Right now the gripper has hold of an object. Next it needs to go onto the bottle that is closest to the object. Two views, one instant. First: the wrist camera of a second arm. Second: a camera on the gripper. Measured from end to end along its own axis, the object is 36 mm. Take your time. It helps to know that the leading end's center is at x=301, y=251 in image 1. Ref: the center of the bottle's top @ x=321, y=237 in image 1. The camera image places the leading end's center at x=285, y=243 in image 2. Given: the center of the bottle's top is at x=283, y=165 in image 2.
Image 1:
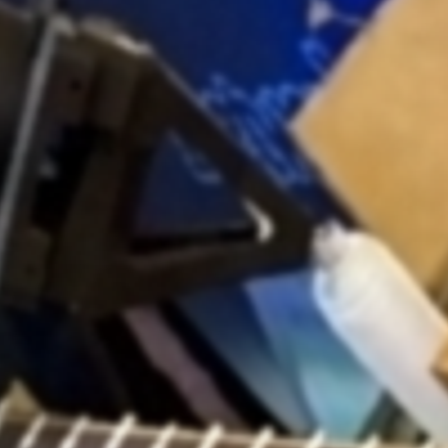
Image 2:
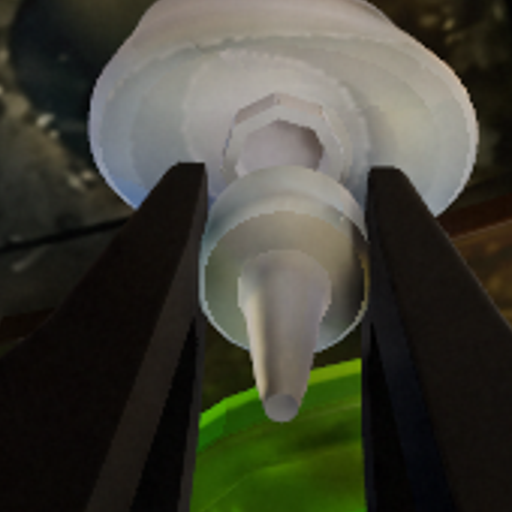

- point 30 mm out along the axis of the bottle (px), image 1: x=262, y=160
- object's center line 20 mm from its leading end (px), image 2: x=283, y=323
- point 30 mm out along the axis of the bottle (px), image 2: x=293, y=254
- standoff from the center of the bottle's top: 2.1 mm
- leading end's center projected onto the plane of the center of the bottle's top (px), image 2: x=284, y=237
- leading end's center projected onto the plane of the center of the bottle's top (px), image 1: x=305, y=256
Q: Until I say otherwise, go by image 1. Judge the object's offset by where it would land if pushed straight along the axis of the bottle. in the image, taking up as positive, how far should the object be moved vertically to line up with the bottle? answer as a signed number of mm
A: +7.6 mm
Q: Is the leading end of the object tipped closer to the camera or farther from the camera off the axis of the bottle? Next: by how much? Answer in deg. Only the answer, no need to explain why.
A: 2 degrees closer
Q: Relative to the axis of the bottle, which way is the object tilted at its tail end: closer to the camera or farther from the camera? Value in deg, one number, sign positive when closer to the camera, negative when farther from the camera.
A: -2
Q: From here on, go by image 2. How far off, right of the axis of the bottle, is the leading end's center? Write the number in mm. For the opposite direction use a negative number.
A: +0.2
